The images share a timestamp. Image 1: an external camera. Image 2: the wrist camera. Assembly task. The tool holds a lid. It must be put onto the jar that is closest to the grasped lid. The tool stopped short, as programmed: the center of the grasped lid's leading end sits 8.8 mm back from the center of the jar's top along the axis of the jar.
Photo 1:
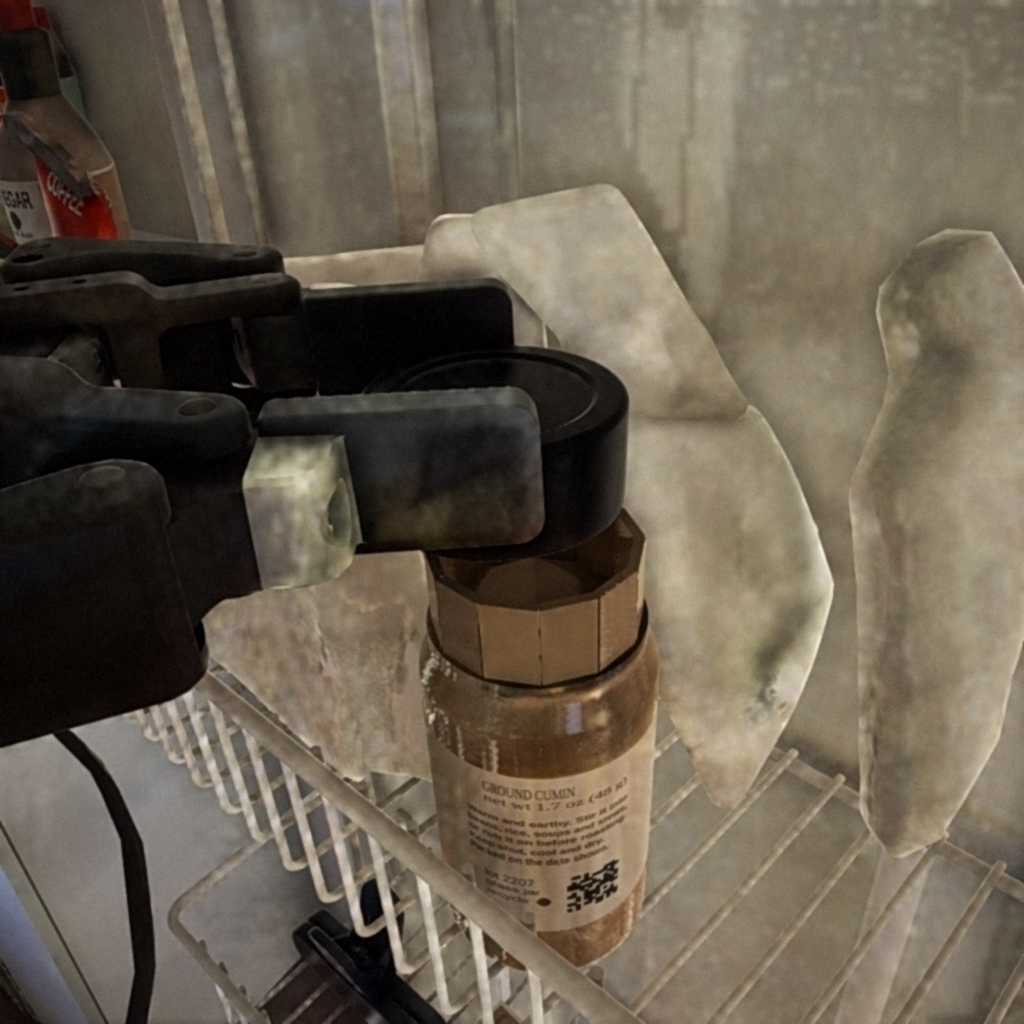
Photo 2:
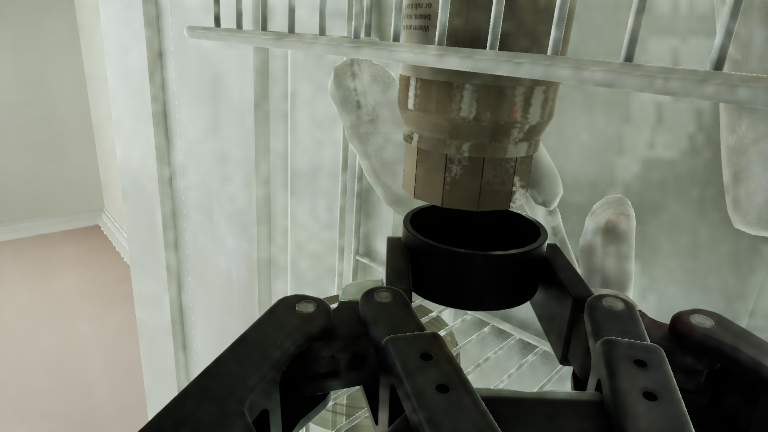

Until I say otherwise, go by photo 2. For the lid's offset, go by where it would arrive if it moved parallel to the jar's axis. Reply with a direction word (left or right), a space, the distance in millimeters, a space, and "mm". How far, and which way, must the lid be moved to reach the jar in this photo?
left 4.4 mm

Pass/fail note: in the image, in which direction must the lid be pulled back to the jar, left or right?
Left

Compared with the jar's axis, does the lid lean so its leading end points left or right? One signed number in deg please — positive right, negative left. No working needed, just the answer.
-1.2

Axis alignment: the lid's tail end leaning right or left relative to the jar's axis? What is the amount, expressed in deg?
right, 1.2 degrees

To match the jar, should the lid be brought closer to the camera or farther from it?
Farther

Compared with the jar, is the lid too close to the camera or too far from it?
Too close
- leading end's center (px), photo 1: (496, 490)
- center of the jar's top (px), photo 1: (534, 540)
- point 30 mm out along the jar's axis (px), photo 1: (529, 384)
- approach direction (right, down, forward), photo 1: [0.04, 0.84, 0.54]
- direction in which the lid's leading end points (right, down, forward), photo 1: [0.03, 0.86, 0.52]
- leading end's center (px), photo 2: (474, 224)
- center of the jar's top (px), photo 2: (463, 190)
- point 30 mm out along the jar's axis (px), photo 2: (453, 275)
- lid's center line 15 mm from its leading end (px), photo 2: (469, 267)
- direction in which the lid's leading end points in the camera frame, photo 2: [0.03, -0.93, -0.36]
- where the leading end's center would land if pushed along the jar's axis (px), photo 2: (477, 197)
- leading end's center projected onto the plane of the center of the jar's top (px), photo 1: (498, 532)
